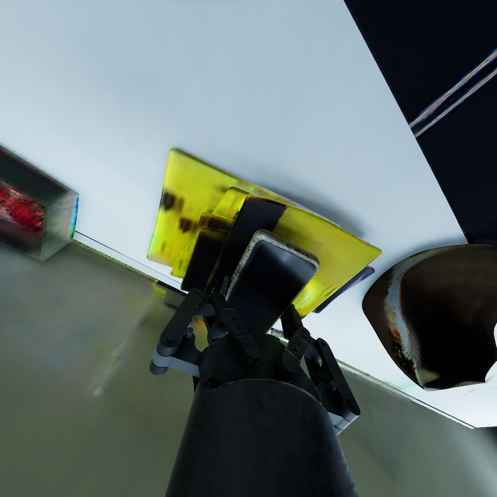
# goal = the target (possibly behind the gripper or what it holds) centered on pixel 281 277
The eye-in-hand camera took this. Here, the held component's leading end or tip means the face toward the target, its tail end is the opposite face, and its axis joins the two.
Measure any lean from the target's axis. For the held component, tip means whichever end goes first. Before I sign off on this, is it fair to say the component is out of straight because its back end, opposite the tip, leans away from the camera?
No
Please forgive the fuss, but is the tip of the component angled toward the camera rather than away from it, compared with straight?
No
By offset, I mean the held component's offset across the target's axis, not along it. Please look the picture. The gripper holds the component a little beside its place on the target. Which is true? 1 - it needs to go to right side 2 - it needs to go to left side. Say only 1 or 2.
1
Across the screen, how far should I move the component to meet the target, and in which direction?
32.3 mm to the right
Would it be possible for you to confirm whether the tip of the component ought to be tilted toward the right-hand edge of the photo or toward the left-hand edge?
It ought to be tilted toward the left-hand edge.
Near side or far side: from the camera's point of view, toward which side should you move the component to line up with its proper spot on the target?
Far side
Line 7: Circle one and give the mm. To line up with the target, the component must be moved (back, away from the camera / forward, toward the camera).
Back, away from the camera, 8.0 mm
